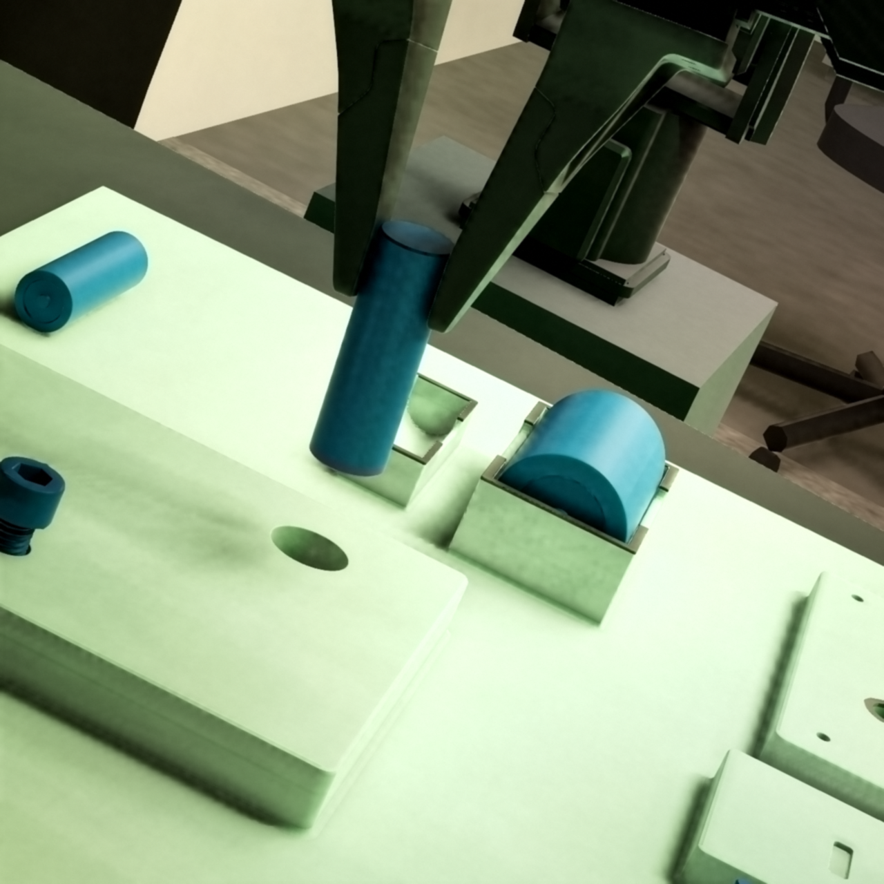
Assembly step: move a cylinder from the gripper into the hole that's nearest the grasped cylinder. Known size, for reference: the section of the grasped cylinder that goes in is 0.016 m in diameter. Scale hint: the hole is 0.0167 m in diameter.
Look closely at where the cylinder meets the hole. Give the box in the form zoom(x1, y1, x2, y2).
zoom(140, 250, 570, 680)
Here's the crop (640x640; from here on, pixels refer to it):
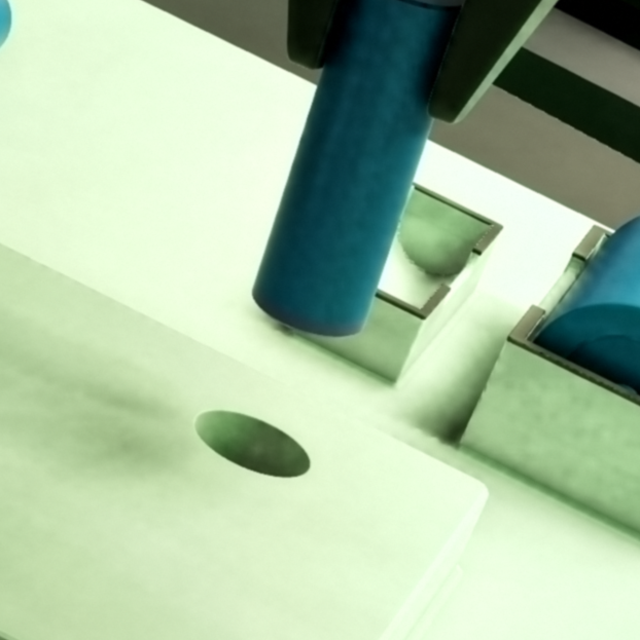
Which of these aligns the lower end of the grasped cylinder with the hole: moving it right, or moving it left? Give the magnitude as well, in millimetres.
right, 0.3 mm
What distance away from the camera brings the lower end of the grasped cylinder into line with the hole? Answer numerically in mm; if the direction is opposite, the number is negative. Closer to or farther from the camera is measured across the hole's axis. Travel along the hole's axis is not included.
-1.6
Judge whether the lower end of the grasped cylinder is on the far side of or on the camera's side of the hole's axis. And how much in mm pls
far side, 1.6 mm
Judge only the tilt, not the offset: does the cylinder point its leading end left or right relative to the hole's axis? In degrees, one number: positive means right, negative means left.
5
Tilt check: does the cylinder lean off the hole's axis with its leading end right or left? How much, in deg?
right, 5 degrees
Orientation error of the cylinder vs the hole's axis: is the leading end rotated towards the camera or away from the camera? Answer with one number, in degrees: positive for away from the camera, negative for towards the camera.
2
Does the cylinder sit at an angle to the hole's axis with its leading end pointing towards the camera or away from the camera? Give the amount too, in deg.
away, 2 degrees
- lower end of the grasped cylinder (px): [307, 310]
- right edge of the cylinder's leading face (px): [363, 329]
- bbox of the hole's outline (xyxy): [195, 409, 309, 476]
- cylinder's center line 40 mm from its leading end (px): [394, 46]
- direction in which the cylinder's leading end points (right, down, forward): [-0.30, 0.87, 0.39]
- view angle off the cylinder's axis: 66 degrees
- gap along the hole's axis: 20.5 mm
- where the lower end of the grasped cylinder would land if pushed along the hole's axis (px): [252, 437]
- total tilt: 5 degrees
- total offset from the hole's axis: 1.7 mm
